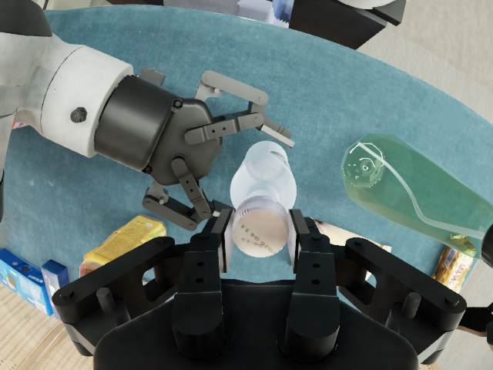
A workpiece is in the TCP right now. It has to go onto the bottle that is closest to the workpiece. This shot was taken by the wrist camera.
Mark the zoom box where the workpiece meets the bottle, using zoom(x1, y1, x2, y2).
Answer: zoom(200, 170, 310, 280)
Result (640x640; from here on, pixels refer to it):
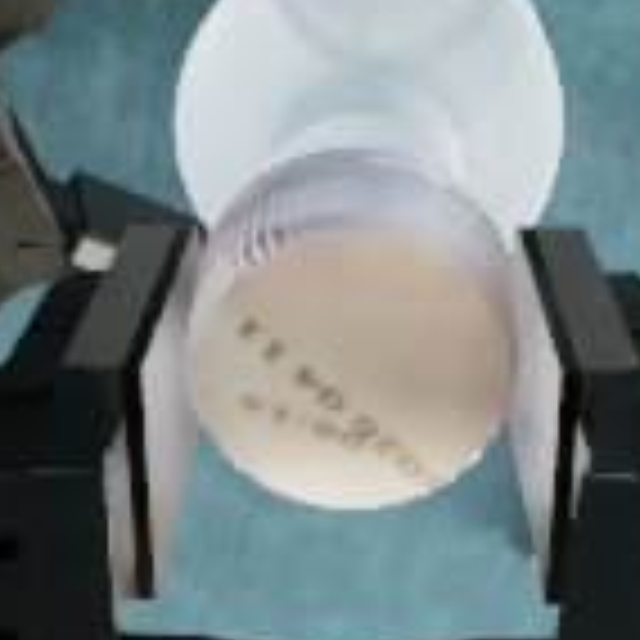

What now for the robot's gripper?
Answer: Swing the workpiece's rear end 3 deg closer to the camera, pivoting on its leading end. Move the workpiece 0.6 mm farther from the camera. Then push it straight on.
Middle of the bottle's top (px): (359, 212)
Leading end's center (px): (355, 294)
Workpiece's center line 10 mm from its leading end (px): (354, 338)
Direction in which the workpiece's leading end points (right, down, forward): [0.06, -0.30, 0.95]
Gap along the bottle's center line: 27.5 mm
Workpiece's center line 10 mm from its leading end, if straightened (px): (352, 332)
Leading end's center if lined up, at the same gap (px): (352, 298)
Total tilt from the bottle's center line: 4 deg
